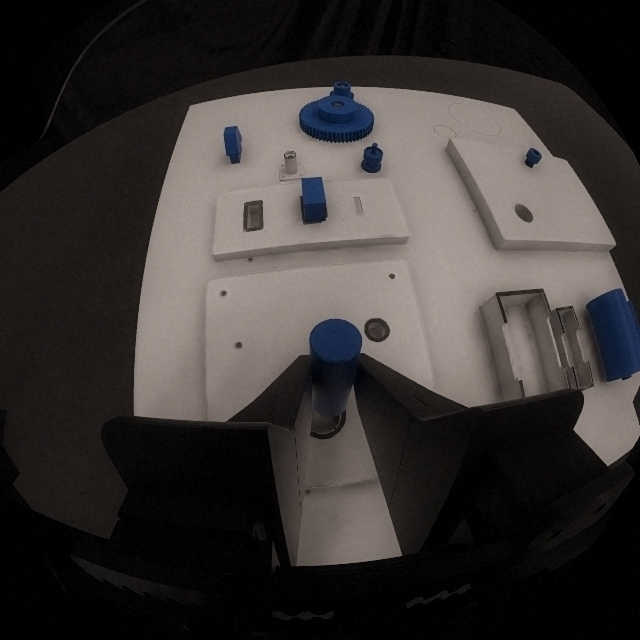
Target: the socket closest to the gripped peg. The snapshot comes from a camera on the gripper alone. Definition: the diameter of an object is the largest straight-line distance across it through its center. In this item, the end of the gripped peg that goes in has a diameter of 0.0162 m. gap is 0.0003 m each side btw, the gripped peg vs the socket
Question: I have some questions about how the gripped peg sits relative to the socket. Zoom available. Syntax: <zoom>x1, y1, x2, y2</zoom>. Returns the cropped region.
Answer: <zoom>250, 320, 400, 470</zoom>
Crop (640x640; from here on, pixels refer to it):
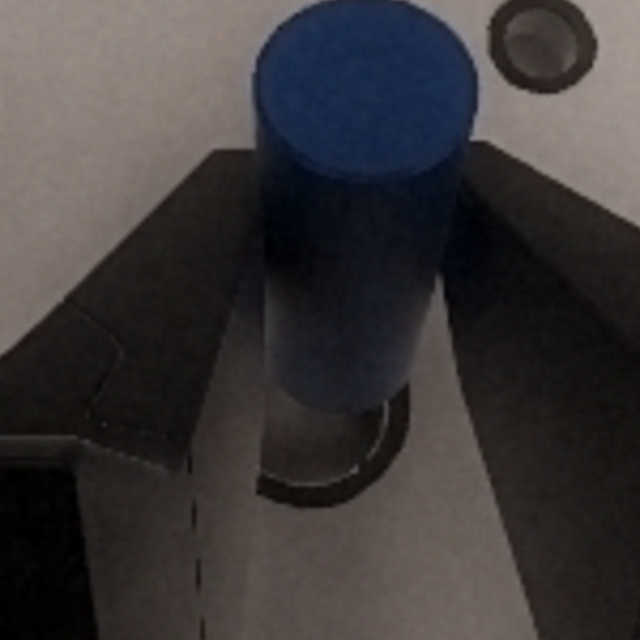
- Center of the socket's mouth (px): (309, 407)
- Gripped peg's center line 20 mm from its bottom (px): (348, 260)
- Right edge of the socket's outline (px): (389, 406)
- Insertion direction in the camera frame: [0.00, 0.34, 0.94]
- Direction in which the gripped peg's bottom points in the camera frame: [-0.01, 0.60, 0.80]

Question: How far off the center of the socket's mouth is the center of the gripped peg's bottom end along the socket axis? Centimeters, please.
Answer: Hard to tell when looking along the axis: probably 0.00 to 0.70 cm. A side view would settle it.
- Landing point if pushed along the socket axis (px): (339, 346)

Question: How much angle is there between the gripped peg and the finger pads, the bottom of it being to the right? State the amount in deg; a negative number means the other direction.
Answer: 1

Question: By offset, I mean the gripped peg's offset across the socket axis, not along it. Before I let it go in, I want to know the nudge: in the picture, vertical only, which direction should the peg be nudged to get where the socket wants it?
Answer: Down

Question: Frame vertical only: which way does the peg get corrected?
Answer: Toward the bottom

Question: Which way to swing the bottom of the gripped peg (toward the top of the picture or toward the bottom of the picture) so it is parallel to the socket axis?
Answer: Up

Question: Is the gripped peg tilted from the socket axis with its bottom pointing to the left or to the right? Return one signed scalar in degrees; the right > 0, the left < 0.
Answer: 0

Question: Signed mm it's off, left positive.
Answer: -3.3 mm

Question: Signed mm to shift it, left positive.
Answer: 3.3 mm
